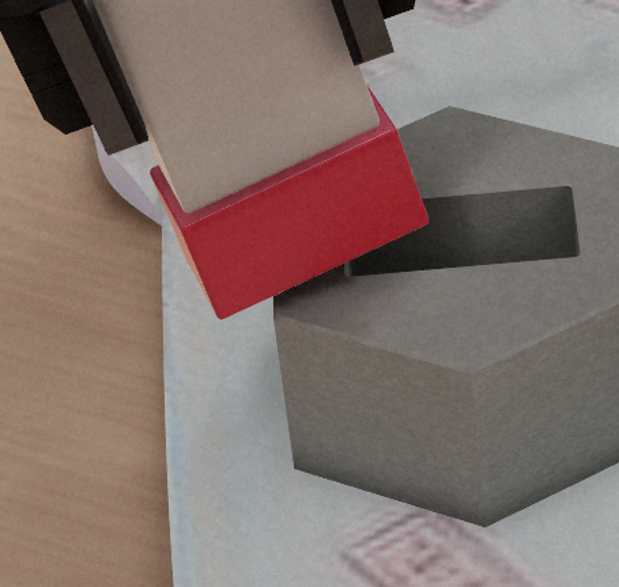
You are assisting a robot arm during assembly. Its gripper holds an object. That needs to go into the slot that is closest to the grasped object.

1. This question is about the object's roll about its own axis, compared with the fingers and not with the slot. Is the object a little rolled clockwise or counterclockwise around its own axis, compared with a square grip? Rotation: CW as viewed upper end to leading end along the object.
Counterclockwise

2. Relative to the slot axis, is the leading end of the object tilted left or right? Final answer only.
Right

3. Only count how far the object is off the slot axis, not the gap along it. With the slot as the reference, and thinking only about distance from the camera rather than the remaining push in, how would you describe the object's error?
Closer to the camera than the target

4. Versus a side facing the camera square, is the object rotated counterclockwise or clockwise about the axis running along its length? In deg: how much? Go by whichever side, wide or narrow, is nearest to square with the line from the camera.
Counterclockwise, 6 degrees

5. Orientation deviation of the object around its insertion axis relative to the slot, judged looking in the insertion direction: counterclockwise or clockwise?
counterclockwise

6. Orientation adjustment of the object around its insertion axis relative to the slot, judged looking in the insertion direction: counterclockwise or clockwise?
clockwise

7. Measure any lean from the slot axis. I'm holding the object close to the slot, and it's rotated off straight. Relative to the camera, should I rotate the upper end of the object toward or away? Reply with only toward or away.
away

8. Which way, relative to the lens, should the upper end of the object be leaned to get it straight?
Away from the lens
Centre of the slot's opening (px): (459, 230)
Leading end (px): (307, 243)
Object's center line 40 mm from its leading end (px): (234, 56)
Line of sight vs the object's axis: 52 degrees
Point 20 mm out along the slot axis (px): (450, 133)
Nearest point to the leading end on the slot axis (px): (457, 206)
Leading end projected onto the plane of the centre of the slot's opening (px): (310, 267)
